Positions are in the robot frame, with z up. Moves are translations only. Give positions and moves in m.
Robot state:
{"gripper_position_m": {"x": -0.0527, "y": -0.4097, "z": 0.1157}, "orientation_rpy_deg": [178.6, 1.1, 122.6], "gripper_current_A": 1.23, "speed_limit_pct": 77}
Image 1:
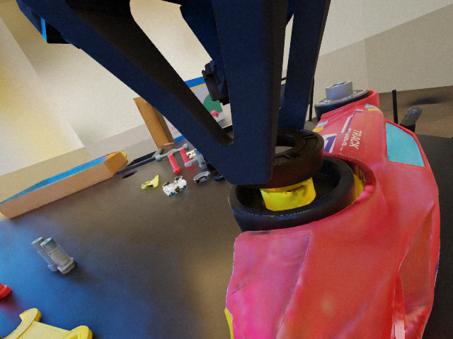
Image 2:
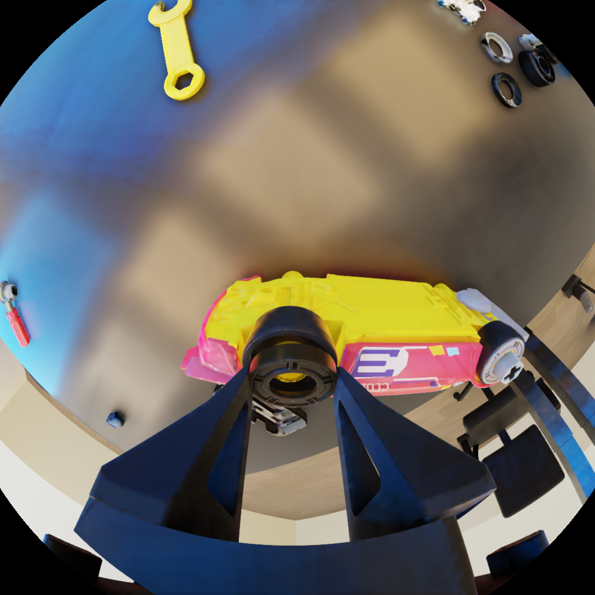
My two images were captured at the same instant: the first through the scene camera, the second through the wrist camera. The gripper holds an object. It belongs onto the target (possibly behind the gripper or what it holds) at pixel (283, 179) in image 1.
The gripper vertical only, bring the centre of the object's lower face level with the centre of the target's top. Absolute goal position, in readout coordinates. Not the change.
{"x": -0.0527, "y": -0.4097, "z": 0.1089}
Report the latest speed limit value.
77%
